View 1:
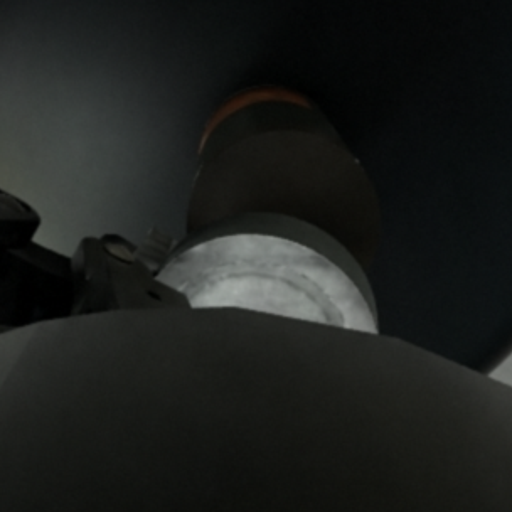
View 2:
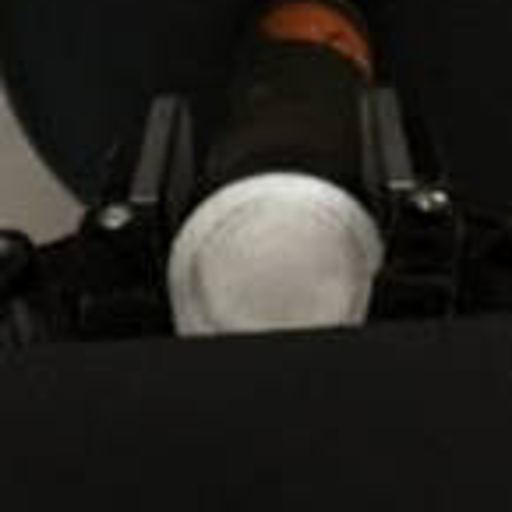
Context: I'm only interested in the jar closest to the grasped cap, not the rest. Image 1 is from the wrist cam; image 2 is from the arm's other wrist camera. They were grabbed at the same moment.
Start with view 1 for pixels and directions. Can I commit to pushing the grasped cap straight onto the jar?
Not yet. Swing the grasped cap's back end 7 degrees right, pivoting on its leading end. Move the grasped cap 6.4 mm right and 8.1 mm toward the camera. Then push it straight on.
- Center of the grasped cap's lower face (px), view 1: (259, 322)
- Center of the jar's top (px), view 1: (283, 226)
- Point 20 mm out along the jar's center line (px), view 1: (288, 255)
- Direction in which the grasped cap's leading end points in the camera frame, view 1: [0.15, -0.28, 0.95]
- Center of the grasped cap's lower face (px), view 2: (278, 240)
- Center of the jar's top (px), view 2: (288, 197)
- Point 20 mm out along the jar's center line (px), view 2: (282, 250)
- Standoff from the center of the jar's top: 31.5 mm
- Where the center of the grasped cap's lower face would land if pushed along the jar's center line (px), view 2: (289, 158)
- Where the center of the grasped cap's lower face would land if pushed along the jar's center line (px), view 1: (256, 267)

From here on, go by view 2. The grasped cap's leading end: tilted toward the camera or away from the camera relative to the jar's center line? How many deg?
Away, 6 degrees

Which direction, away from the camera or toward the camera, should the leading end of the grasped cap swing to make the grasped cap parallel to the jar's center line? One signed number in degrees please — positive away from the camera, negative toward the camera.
-6
